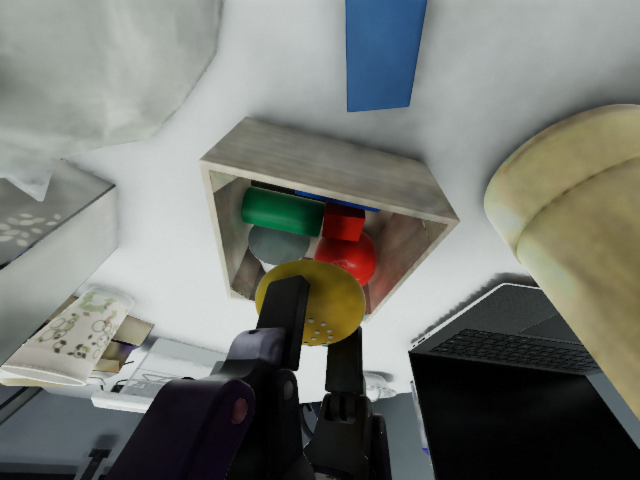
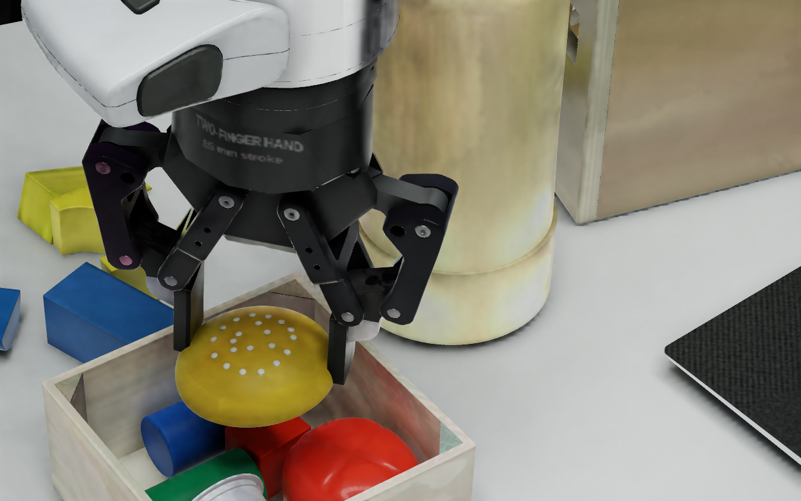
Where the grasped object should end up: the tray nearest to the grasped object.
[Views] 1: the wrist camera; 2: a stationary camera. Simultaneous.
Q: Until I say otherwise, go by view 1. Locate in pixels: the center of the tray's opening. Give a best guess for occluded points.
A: (313, 270)
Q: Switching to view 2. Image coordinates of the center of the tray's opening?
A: (256, 413)
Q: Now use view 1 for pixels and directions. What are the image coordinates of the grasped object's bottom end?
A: (311, 296)
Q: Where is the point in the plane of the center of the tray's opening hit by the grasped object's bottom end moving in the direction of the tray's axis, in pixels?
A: (314, 270)
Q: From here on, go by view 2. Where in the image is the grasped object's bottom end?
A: (257, 378)
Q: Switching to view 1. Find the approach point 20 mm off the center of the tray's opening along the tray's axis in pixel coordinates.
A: (310, 296)
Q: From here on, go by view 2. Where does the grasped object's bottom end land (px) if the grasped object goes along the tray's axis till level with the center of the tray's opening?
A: (258, 413)
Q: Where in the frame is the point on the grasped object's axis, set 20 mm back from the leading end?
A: (252, 339)
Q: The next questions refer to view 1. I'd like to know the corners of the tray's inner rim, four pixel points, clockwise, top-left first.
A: (208, 169), (451, 224), (364, 320), (231, 297)
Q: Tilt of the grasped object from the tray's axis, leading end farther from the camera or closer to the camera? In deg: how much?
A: Farther, 8°
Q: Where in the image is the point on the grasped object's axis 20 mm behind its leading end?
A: (307, 326)
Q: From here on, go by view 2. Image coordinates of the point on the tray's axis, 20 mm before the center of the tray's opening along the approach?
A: (255, 378)
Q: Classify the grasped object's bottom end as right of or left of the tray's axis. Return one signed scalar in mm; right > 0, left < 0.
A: 0.8
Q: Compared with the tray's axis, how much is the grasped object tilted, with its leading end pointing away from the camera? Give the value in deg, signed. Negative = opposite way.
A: -6
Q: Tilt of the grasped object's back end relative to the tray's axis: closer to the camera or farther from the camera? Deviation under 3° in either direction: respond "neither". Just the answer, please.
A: Farther
